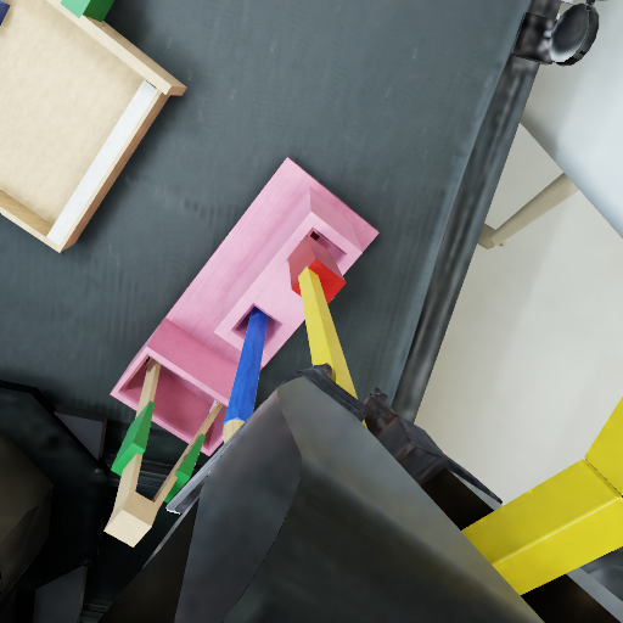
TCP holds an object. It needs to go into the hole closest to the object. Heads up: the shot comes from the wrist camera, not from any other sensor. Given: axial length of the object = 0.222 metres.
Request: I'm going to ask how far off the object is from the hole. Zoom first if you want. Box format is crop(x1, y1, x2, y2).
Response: crop(200, 170, 360, 330)
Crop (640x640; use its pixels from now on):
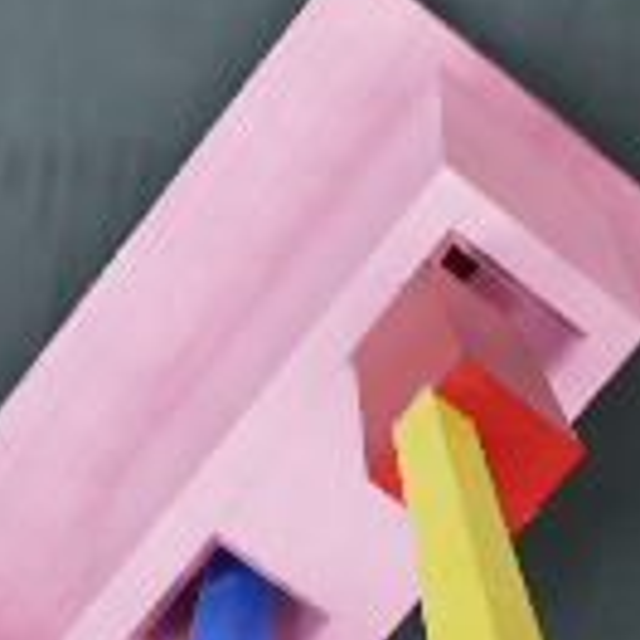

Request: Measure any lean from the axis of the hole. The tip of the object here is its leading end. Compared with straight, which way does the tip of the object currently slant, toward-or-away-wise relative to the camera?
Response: Away from the camera

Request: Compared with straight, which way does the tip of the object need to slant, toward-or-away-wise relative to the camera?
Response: Toward the camera

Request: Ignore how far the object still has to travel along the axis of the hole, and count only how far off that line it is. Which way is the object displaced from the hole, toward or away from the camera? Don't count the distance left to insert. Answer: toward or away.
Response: toward

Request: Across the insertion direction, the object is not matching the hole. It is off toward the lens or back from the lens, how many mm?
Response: Toward the lens, 4.9 mm.

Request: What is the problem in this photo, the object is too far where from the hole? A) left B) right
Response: A

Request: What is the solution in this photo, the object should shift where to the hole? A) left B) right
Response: B

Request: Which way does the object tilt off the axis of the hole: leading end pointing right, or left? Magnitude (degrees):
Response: Left, 3°

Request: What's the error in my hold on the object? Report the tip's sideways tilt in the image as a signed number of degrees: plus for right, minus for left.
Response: -3°

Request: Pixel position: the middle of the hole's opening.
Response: x=464, y=350

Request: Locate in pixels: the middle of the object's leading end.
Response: x=438, y=341

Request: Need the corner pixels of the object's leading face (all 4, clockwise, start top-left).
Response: x=428, y=254, x=524, y=331, x=447, y=426, x=351, y=352

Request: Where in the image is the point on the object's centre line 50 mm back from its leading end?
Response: x=467, y=439

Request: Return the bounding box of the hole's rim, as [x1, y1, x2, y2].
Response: [344, 230, 584, 464]

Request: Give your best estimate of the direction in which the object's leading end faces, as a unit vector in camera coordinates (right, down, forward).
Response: [-0.06, -0.29, 0.95]

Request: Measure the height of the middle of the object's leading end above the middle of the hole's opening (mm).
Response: 12.9 mm

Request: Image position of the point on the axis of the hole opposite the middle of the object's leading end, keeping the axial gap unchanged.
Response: x=466, y=379

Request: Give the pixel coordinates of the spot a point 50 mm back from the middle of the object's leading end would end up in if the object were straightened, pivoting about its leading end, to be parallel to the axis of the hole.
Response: x=442, y=477

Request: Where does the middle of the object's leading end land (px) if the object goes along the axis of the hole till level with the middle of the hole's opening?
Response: x=437, y=314

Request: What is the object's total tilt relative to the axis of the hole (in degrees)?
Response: 5°
